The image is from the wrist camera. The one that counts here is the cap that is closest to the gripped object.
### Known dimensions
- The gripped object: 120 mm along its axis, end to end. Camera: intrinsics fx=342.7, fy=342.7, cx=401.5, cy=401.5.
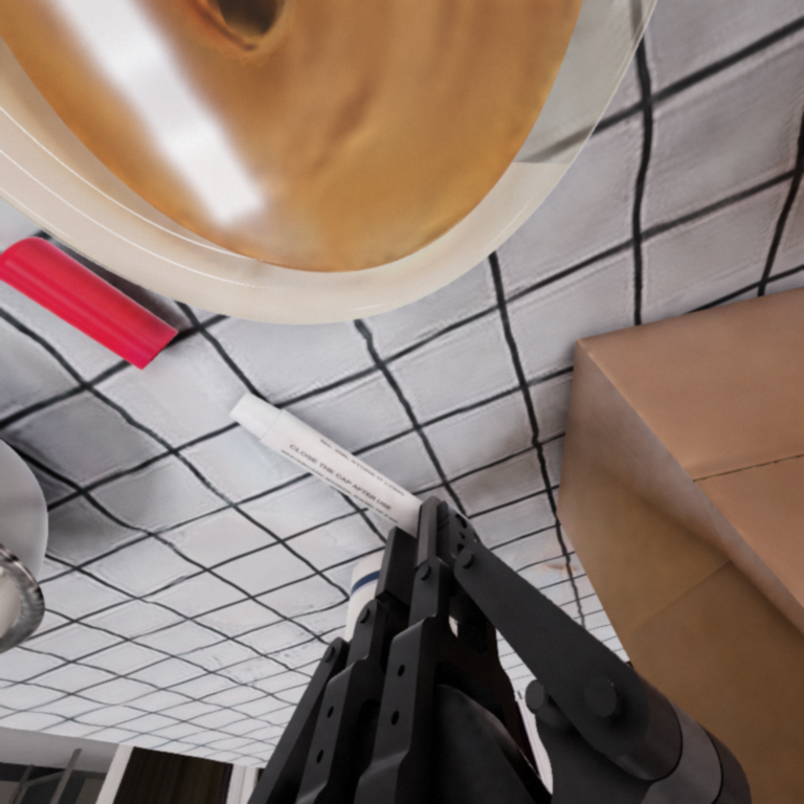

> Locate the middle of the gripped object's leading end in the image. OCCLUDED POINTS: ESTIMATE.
[237, 403]
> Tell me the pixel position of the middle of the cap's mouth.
[160, 350]
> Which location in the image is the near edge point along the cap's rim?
[160, 350]
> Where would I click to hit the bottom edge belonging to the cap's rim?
[145, 367]
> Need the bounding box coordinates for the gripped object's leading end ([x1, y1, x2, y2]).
[227, 391, 247, 415]
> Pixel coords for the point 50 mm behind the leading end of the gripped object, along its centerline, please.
[346, 473]
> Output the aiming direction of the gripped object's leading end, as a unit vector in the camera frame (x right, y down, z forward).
[-0.75, -0.58, -0.31]
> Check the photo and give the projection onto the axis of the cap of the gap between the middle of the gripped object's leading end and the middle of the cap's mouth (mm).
29 mm
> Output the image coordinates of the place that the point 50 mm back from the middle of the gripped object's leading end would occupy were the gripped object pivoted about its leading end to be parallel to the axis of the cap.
[336, 468]
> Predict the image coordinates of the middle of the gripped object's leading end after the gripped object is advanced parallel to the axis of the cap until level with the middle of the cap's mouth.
[160, 351]
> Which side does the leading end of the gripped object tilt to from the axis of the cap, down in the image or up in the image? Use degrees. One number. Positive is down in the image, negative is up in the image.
1
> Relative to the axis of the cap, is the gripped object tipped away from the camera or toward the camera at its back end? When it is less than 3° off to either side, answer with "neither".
toward
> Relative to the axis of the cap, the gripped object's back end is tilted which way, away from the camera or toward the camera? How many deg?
toward, 14°
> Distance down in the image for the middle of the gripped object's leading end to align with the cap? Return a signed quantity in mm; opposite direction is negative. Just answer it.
0
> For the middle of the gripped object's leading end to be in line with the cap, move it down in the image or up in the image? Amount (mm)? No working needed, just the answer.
0 mm
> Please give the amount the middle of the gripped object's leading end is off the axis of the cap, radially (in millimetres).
6 mm
